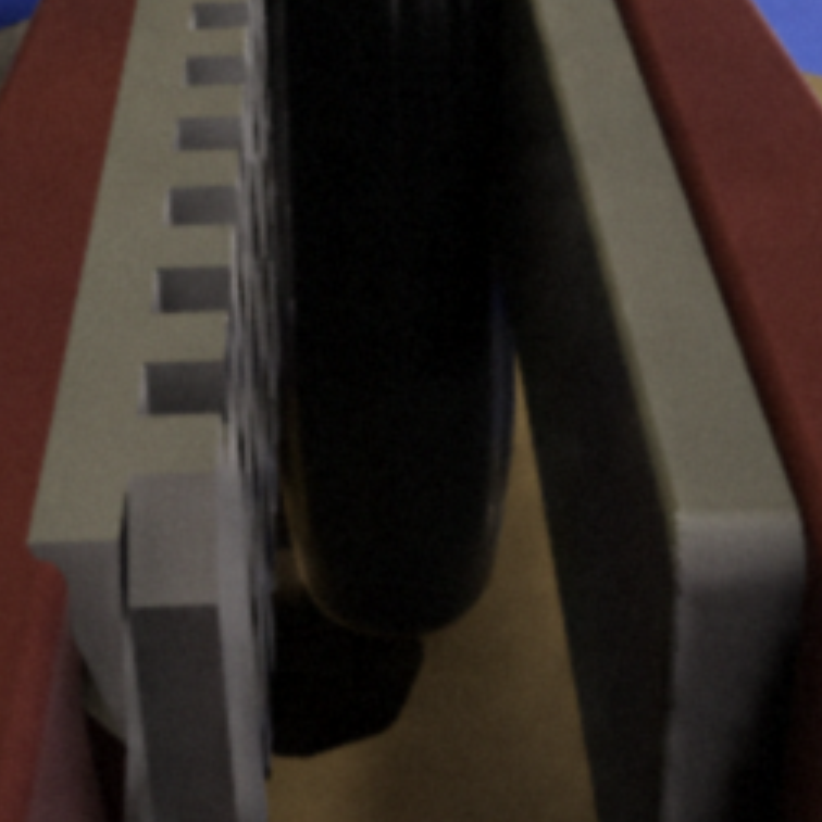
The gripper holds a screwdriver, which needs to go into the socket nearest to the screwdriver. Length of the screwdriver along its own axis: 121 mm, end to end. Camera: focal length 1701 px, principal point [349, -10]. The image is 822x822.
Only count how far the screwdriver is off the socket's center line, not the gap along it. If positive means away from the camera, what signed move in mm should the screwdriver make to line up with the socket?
-2.9 mm
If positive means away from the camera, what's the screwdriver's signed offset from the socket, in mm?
+2.9 mm
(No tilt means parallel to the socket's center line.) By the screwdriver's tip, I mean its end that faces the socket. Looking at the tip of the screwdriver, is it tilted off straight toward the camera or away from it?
Toward
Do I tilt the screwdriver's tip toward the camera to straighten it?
No.
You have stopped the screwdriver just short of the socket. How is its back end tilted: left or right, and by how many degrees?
Left, 6.5°
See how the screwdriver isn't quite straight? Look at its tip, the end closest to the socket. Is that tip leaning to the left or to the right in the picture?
Right
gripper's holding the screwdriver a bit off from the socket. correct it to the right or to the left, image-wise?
to the left
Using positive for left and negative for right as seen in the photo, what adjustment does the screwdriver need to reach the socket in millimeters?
+4.9 mm
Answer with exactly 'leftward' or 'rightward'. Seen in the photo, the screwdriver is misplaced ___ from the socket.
rightward
